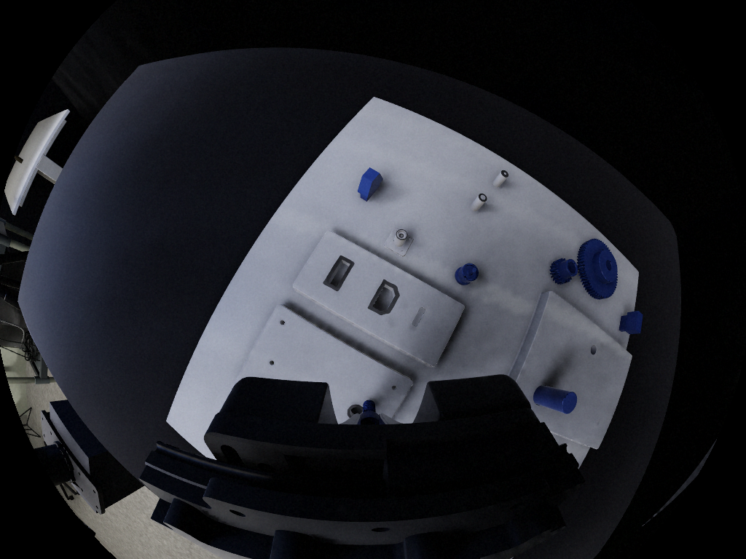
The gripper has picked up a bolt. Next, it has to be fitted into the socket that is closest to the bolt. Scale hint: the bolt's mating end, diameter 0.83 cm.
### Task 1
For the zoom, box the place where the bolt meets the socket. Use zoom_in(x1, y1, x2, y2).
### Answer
zoom_in(320, 340, 420, 440)
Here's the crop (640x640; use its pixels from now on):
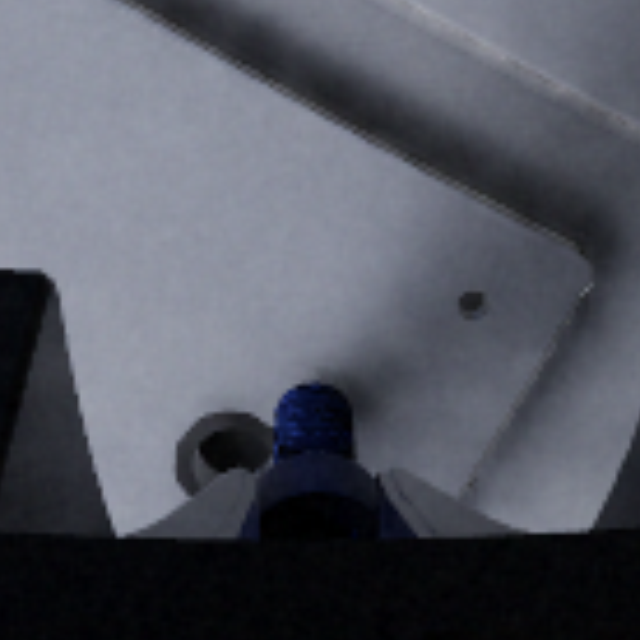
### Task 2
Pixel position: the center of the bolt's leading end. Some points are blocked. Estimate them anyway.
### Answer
(313, 413)
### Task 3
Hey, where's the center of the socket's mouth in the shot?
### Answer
(232, 465)
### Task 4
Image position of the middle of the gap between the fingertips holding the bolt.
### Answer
(309, 502)
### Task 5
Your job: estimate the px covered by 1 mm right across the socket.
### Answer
9.2
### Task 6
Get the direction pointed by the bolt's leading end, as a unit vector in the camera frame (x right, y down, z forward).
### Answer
[-0.03, -0.01, 1.00]
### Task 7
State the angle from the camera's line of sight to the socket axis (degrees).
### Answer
18
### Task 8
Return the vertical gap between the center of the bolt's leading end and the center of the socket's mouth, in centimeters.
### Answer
0.12
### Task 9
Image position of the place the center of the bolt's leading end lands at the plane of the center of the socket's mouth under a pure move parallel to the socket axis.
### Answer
(313, 410)
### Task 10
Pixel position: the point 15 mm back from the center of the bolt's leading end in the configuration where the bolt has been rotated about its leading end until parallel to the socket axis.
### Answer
(316, 452)
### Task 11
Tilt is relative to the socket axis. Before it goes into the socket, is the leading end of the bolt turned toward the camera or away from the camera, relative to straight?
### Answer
toward
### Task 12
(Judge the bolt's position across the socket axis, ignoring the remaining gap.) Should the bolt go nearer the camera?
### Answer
No
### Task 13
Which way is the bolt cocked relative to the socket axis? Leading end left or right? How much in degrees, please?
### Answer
0 degrees
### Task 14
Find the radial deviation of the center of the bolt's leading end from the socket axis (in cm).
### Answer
1.09
